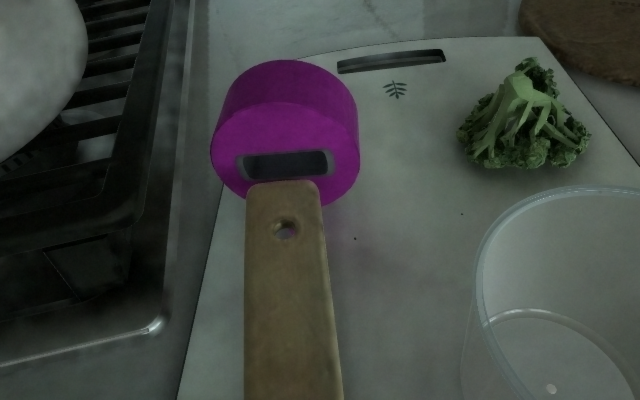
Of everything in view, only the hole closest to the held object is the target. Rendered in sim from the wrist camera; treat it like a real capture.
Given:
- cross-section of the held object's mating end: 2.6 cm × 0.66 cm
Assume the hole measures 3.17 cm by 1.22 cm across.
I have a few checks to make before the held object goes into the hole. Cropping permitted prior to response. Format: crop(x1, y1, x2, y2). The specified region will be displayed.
crop(100, 70, 430, 400)
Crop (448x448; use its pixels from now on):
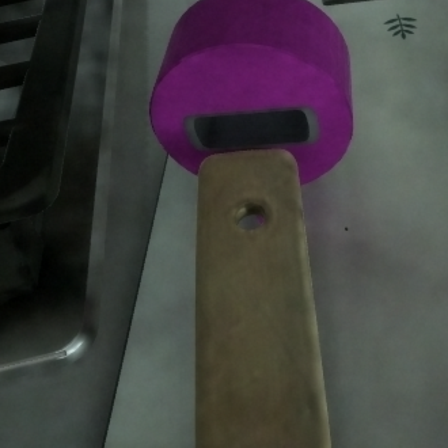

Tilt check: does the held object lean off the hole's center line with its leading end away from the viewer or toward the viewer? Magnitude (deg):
toward, 6 deg

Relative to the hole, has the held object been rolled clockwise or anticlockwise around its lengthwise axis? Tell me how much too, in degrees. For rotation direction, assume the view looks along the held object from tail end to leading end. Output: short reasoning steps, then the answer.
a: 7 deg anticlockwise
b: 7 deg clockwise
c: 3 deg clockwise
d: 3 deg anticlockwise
Across its leading end, its midline runs from [206, 158] to [288, 151]
Matched to the hole, that would run from [207, 160] to [288, 148]
So it's rolled about 7° clockwise
=> b

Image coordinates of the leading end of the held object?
[247, 154]

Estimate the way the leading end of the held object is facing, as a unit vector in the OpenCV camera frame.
[-0.09, -0.84, 0.54]

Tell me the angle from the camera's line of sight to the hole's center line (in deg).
45 deg

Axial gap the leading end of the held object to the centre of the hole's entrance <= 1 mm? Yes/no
no

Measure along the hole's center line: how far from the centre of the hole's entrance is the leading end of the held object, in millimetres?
9.2 mm
